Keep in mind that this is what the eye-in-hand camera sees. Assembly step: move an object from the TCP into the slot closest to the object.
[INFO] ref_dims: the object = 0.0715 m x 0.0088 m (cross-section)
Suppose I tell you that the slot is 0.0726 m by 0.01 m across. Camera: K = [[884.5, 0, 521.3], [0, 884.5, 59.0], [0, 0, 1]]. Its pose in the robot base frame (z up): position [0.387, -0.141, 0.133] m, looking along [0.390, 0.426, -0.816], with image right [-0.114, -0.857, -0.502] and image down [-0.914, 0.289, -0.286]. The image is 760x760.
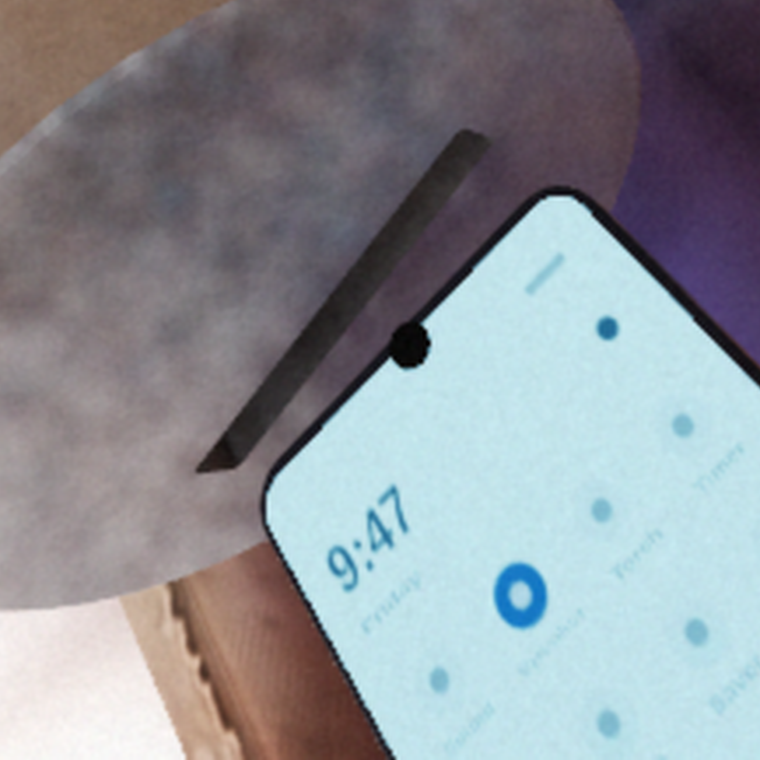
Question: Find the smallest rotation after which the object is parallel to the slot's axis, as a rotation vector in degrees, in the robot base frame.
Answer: [-2, 3, 2]
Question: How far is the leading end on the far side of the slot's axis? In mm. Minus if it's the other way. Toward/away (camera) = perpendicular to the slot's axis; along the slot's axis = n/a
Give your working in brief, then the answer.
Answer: Leading end at (410,330), slot at (343,306)
Gap along the axis ≈ 9.9 mm
Pushed straight in, it lands at (378,287)
Its miss has a component of 5.9 px away from the camera
Scale that way ≈ 3.1 px/mm
Offset = 5.9 / 3.1 = 1.9 mm
=> 1.9
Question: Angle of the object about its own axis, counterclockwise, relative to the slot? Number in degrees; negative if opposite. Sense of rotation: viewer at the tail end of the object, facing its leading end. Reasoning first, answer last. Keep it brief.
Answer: Across its leading end, its midline runs from (271,476) to (549,185)
Matched to the slot, that would run from (289,473) to (538,179)
So it's rolled about 8° clockwise
=> -8
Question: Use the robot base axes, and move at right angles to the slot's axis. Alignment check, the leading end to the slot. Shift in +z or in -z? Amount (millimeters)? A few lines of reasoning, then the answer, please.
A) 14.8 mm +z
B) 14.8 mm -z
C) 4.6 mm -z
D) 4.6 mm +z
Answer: Move right ≈ -6.2 mm, along [0.54, -0.70, -0.47]
Move away from the camera ≈ -1.9 mm, along [-0.28, 0.37, -0.88]
z: -6.2 × -0.47 + -1.9 × -0.88 = 4.6 mm
=> D
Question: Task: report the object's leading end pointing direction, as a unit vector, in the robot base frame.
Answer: [0.81, 0.58, 0.06]
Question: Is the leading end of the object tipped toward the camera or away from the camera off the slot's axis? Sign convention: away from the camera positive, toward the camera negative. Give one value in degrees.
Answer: -4
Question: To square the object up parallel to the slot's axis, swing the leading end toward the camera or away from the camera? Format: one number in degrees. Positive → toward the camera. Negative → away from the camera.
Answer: -4
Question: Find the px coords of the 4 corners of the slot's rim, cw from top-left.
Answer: (461,126), (495,139), (237,469), (190,474)
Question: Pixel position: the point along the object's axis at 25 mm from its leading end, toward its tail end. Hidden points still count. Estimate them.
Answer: (506,459)
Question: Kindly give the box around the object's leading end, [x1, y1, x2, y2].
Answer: [253, 178, 558, 477]
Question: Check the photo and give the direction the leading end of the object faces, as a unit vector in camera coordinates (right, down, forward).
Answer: [-0.62, -0.59, 0.51]
